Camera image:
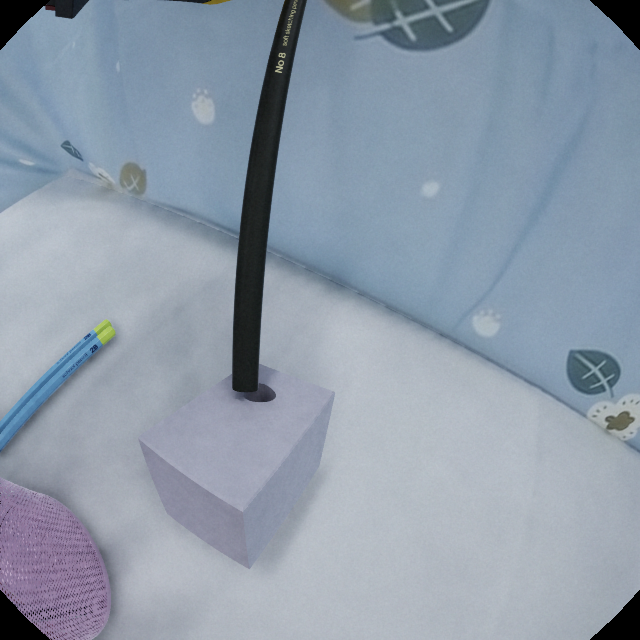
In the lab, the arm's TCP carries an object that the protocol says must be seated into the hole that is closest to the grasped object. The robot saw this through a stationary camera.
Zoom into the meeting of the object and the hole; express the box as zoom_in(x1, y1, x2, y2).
zoom_in(170, 260, 330, 420)
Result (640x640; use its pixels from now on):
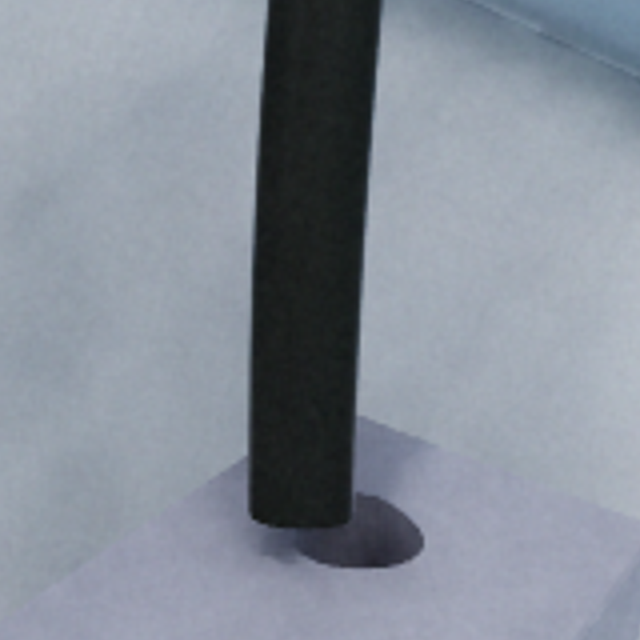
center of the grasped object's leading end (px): [300, 508]
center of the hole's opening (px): [358, 531]
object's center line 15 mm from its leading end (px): [306, 296]
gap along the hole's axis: 3.3 mm
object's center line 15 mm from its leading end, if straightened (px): [306, 311]
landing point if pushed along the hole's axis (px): [300, 546]
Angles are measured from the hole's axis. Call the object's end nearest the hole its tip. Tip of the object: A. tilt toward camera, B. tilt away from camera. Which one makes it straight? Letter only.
B
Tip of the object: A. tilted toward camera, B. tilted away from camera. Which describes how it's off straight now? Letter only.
A
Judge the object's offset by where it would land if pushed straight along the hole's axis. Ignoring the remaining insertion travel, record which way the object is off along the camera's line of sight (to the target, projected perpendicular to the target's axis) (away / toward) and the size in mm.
Toward, 2.1 mm
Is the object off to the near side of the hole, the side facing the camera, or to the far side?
near
